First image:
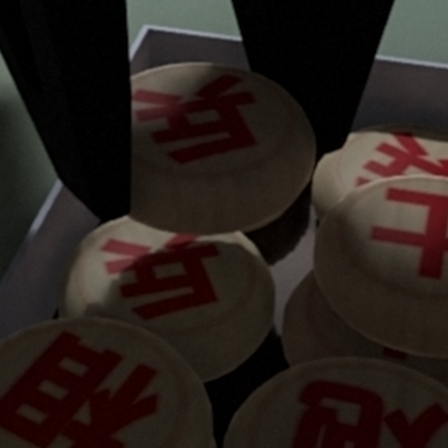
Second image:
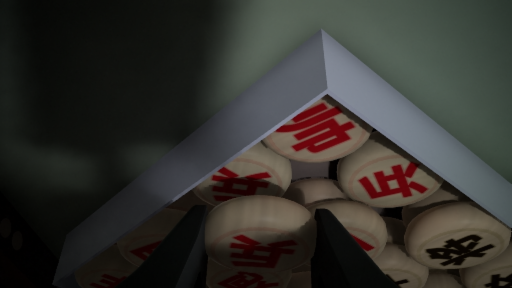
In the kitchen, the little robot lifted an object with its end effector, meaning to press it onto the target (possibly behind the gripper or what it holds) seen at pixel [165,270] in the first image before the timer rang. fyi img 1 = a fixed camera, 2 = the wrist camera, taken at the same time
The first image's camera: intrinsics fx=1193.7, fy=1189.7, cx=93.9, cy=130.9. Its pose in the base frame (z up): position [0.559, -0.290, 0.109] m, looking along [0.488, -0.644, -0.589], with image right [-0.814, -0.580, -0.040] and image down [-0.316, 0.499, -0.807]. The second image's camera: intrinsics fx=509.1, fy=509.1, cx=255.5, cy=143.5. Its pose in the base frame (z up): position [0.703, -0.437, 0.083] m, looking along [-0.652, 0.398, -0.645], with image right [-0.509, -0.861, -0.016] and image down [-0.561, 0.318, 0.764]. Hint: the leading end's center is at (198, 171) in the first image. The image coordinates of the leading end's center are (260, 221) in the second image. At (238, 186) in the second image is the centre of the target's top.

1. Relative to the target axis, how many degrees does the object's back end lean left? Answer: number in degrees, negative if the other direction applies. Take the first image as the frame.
0
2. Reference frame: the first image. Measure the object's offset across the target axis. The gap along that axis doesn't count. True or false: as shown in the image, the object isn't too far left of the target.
True
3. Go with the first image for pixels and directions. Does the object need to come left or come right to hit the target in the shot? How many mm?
Left, 4 mm
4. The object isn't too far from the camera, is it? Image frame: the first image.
Yes, it is.
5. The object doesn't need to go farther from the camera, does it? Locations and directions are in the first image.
No, it doesn't.
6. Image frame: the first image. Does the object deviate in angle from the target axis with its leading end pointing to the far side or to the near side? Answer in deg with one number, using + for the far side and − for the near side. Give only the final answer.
1
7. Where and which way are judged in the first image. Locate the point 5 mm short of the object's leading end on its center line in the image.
(198, 138)
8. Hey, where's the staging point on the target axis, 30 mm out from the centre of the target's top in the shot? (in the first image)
(164, 62)
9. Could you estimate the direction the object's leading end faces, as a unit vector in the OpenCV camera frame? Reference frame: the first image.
[0.04, 0.79, 0.61]
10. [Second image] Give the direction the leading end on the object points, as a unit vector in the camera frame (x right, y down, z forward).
[0.02, -0.78, 0.63]
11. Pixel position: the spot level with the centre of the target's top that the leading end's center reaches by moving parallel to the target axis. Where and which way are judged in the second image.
(261, 180)
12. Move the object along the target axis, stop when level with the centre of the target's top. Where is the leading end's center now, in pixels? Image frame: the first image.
(197, 244)
